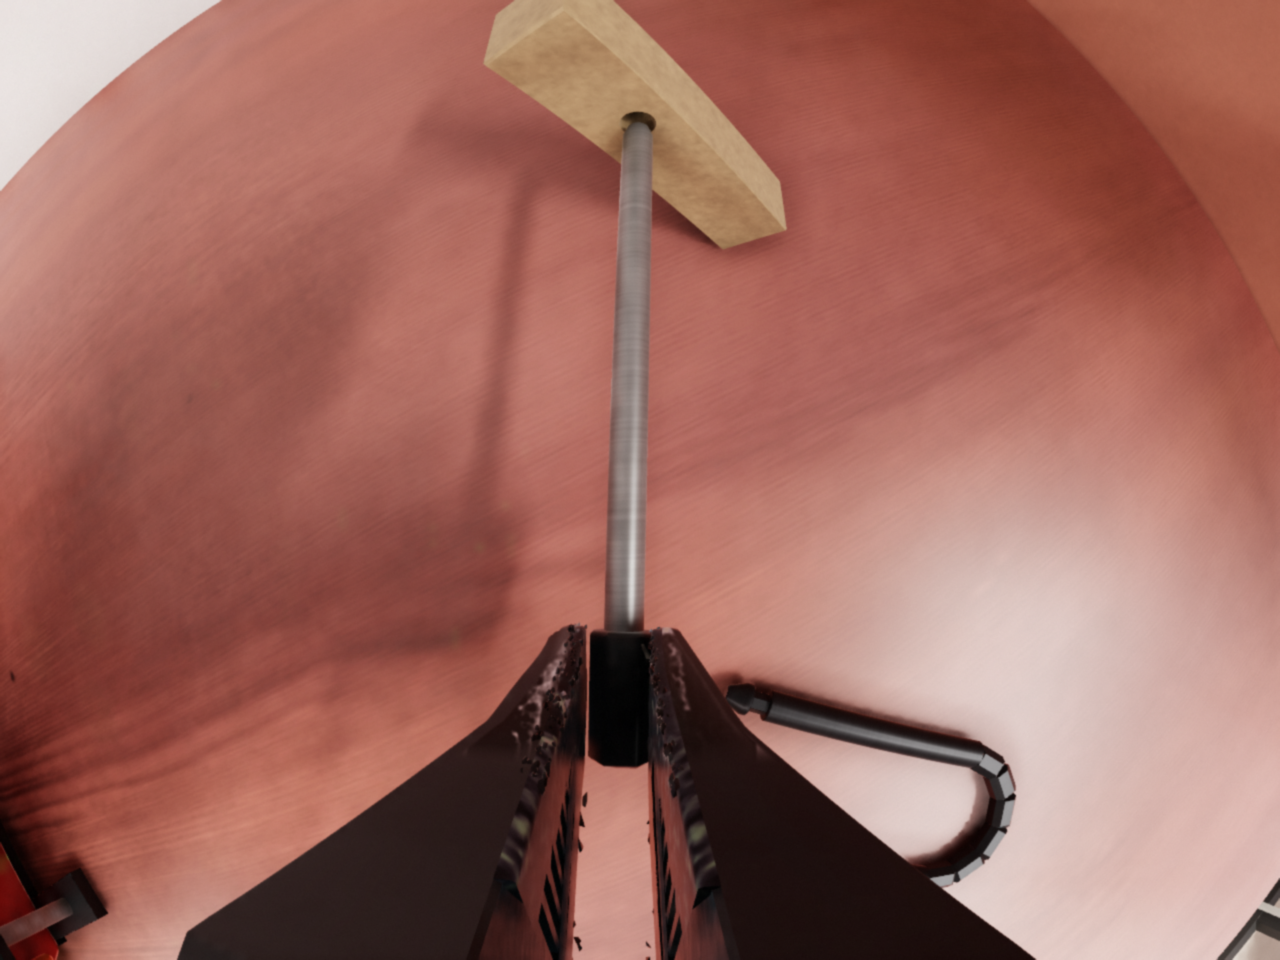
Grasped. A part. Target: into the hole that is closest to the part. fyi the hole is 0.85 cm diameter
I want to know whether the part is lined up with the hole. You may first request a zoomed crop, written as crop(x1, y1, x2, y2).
crop(560, 90, 690, 220)
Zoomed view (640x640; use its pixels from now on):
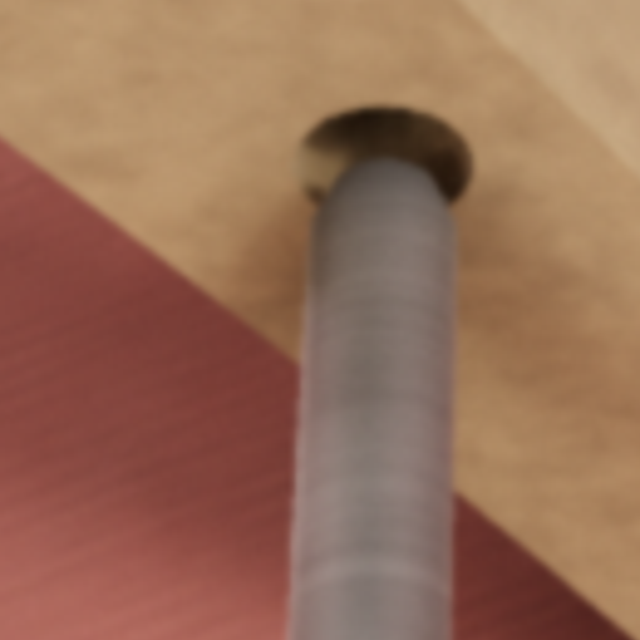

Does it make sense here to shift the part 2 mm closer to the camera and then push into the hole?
Yes. It's already straight, so go ahead.
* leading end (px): (384, 191)
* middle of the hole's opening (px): (383, 166)
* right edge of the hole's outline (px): (473, 167)
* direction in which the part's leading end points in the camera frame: [0.02, -0.98, 0.18]
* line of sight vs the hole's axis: 46°

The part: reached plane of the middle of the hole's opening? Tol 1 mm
yes
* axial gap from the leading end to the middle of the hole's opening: 0 mm
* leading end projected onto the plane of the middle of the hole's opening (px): (384, 189)
